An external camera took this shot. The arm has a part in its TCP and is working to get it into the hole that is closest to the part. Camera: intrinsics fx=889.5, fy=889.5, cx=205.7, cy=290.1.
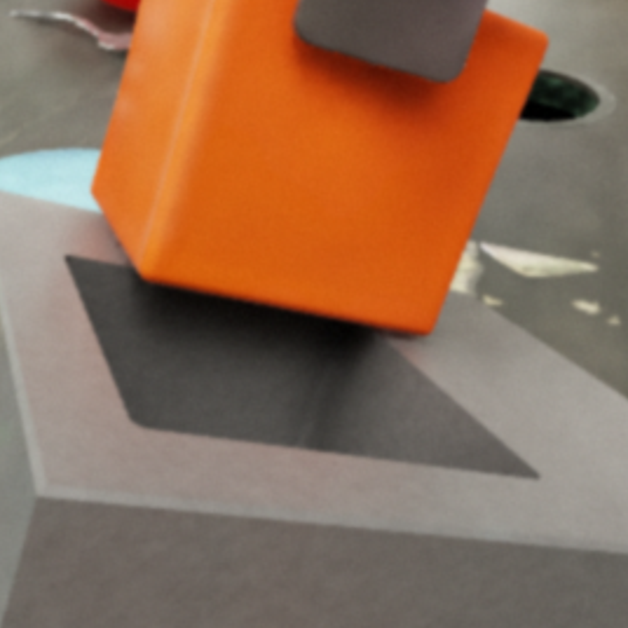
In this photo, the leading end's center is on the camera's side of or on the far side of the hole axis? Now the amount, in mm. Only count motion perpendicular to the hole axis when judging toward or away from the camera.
far side, 37.5 mm
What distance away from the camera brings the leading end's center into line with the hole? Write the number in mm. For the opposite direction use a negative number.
-37.5
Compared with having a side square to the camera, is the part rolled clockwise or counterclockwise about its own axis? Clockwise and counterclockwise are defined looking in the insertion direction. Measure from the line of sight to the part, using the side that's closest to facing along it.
counterclockwise
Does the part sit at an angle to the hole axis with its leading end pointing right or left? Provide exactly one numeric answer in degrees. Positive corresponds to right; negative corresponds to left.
0
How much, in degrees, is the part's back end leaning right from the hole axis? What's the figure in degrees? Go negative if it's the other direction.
0
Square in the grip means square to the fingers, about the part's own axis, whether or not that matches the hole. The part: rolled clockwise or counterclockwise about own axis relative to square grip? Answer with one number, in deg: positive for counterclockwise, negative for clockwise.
12
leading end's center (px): (243,261)
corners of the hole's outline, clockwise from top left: (59,252), (354,311), (546,481), (133,427)
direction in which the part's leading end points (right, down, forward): [-0.28, 0.92, 0.27]
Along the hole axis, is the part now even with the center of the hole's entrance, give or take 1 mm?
yes
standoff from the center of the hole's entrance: 0.7 mm
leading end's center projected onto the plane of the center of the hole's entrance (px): (242,264)
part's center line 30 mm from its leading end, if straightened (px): (302,78)
